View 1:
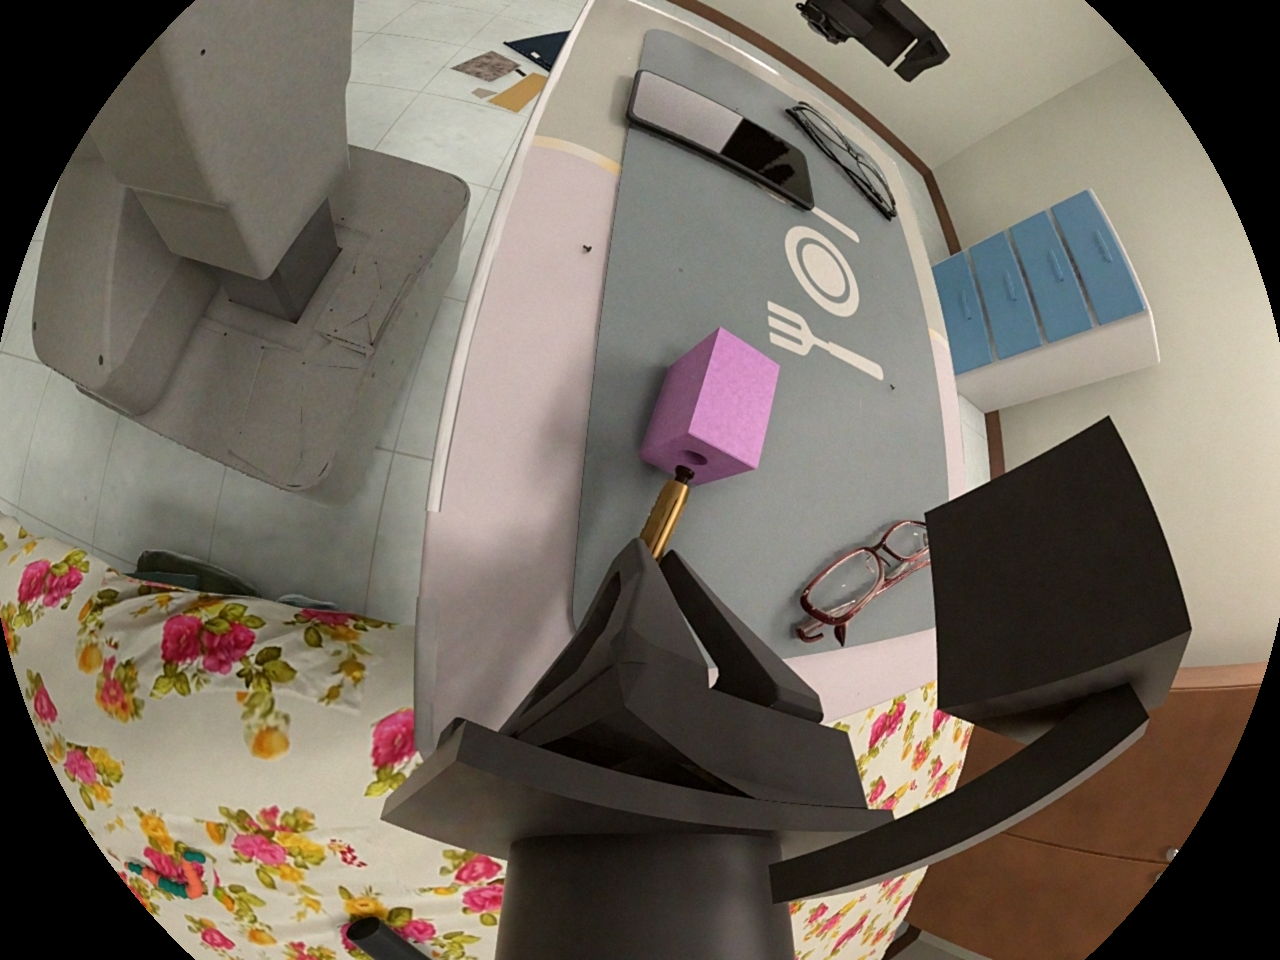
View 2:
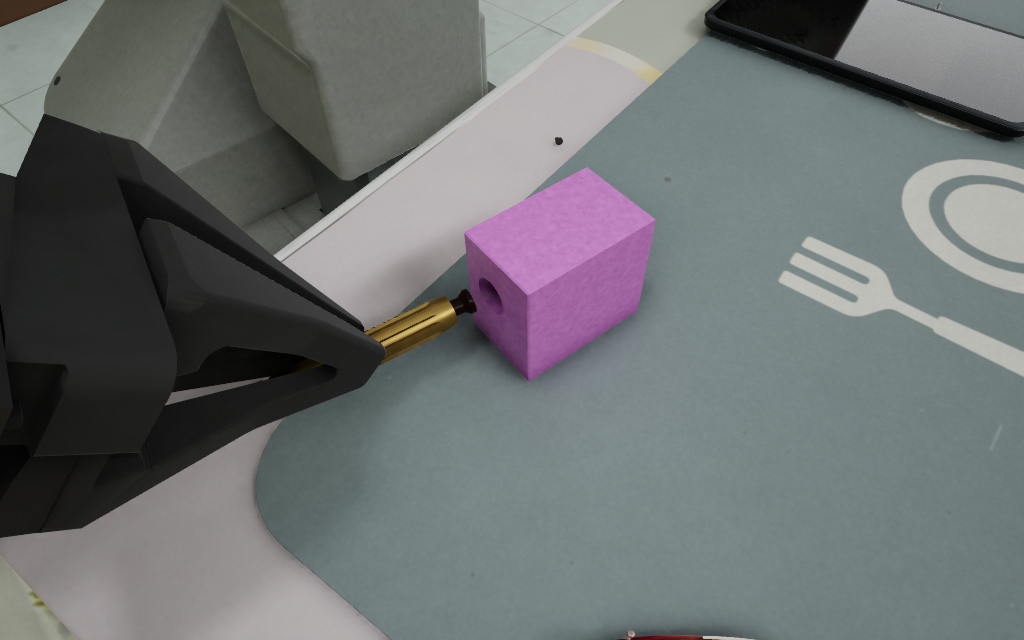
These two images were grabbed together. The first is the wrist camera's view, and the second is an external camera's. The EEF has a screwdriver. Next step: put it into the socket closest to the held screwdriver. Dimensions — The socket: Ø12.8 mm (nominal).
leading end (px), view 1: (685, 469)
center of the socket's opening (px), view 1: (691, 457)
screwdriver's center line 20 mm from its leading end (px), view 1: (664, 517)
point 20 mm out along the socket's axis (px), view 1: (676, 506)
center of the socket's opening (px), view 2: (490, 296)
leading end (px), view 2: (471, 299)
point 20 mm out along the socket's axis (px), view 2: (435, 328)
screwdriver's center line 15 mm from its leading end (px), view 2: (426, 321)
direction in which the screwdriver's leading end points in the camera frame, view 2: [0.86, -0.44, 0.27]
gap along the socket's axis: 6 mm
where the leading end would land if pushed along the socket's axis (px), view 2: (487, 290)
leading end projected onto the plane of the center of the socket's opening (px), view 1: (690, 455)
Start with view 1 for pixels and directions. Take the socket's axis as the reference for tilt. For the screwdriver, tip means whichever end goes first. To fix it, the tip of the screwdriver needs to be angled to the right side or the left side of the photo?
It needs to be angled to the left side.
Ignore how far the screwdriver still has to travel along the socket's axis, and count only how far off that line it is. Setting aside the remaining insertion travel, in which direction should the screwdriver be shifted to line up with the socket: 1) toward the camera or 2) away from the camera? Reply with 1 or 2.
2
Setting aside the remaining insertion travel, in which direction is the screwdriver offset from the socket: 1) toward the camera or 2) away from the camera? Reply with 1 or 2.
1
